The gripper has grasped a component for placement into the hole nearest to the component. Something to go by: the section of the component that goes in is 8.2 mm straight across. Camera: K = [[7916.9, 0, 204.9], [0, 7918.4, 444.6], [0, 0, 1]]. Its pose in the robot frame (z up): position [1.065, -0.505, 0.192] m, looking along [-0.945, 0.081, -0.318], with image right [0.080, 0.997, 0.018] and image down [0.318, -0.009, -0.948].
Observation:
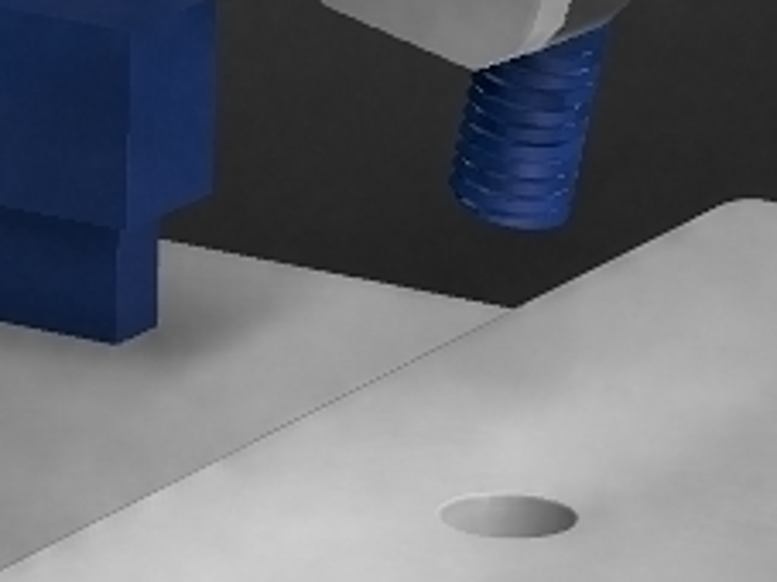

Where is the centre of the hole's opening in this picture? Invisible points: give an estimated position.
(508, 514)
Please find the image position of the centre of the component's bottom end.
(508, 201)
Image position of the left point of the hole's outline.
(439, 512)
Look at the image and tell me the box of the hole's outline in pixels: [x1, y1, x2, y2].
[441, 492, 575, 536]
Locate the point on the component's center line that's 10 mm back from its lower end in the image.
(537, 63)
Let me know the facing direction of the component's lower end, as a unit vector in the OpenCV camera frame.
[-0.17, 0.89, 0.43]
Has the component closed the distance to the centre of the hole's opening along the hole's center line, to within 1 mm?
no
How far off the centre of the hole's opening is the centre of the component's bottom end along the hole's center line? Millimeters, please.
21.7 mm
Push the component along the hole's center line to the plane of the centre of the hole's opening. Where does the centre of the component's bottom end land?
(498, 513)
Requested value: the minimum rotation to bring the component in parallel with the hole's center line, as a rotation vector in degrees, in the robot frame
[8, -8, 0]
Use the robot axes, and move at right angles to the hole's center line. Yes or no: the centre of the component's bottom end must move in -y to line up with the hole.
no
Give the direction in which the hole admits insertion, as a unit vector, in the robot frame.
[0.00, 0.00, -1.00]
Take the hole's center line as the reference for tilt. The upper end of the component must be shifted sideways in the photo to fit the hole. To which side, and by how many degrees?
Left, 9°
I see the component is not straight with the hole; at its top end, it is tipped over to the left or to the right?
It is tipped to the right.
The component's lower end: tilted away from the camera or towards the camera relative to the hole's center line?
away
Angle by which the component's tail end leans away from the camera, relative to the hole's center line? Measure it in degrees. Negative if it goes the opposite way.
-7
